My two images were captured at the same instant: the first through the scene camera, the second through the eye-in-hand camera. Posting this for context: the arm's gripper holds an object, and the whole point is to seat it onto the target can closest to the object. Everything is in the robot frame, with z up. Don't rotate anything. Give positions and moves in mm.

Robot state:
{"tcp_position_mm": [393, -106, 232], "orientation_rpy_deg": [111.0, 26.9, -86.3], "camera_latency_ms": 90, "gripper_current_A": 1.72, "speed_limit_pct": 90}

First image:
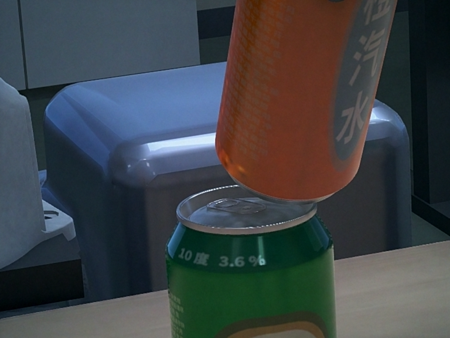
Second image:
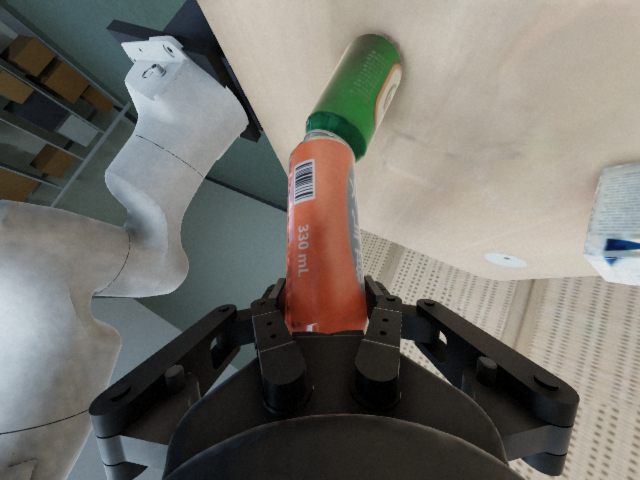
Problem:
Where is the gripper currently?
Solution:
[393, -106, 232]
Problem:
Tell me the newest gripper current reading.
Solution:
1.72 A
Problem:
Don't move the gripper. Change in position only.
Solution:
[0, 0, 0]
